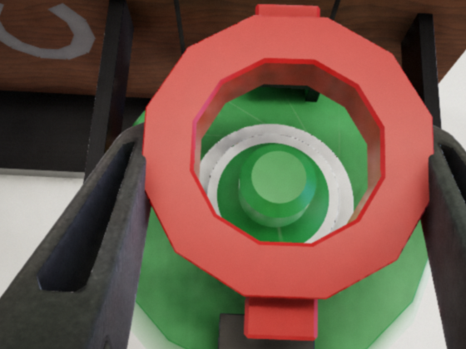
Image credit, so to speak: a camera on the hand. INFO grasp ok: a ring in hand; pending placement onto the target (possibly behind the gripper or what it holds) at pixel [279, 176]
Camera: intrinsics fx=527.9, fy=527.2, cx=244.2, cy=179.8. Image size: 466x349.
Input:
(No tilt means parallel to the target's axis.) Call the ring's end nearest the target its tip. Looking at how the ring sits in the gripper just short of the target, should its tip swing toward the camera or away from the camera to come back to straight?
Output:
Its tip should swing 6° toward the camera.
